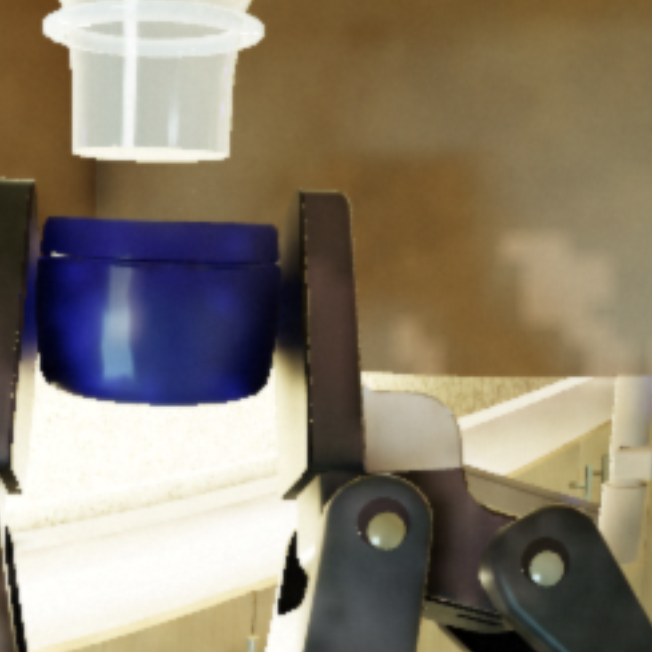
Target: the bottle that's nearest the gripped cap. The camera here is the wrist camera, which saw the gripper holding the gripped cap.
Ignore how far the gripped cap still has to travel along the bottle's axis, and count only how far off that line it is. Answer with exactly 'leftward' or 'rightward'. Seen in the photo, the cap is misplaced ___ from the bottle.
rightward
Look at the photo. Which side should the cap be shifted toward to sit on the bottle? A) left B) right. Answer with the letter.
A
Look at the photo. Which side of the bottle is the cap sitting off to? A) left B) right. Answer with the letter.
B
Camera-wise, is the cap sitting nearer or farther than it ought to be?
nearer
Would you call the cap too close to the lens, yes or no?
Yes
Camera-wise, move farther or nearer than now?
Farther
